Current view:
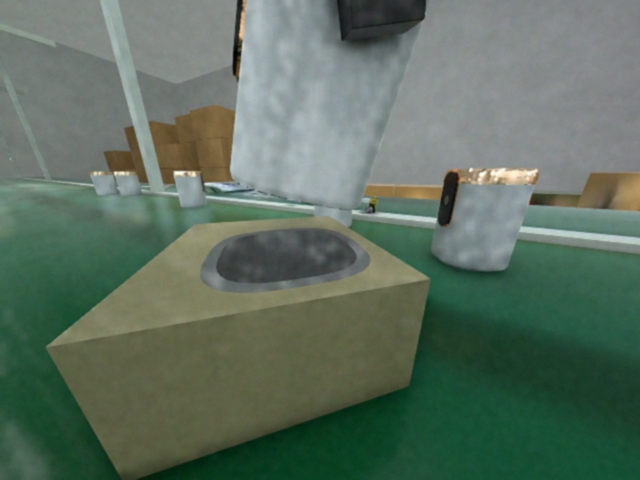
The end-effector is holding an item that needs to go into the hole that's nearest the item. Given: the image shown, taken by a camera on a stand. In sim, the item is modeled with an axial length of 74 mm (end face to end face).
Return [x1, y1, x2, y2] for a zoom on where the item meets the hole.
[120, 0, 490, 370]
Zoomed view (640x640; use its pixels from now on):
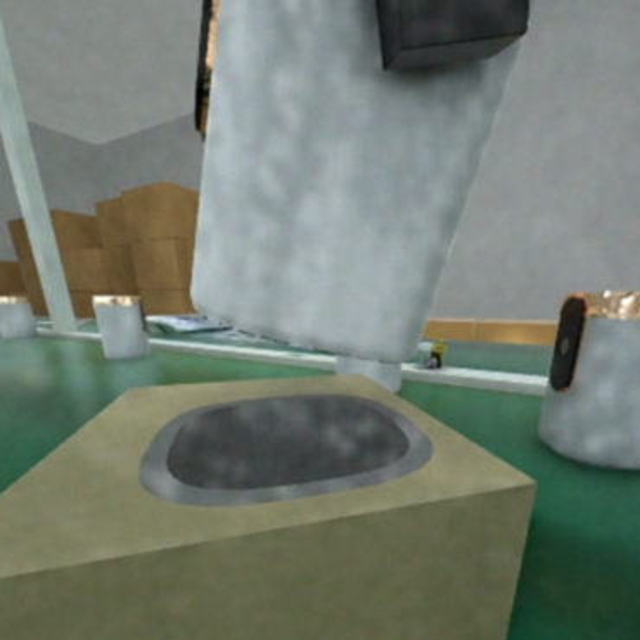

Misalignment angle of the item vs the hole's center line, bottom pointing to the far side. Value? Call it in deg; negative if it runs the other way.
5

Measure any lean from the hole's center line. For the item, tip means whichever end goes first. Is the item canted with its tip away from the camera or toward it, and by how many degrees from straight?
Tip away from the camera, 5°

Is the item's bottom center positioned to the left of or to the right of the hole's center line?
right

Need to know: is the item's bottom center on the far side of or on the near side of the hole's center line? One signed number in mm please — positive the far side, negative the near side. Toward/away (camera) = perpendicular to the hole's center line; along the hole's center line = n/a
9.7

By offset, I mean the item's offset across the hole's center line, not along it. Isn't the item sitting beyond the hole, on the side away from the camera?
Yes

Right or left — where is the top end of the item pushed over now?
It is pushed over to the right.

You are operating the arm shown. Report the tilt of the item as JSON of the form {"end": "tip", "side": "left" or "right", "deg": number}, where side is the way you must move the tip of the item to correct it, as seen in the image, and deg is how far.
{"end": "tip", "side": "right", "deg": 15}
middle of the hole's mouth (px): (290, 429)
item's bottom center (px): (303, 327)
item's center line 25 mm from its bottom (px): (328, 211)
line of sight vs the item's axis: 82°
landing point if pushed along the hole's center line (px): (307, 415)
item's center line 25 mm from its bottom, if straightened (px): (298, 207)
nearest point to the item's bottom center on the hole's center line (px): (284, 331)
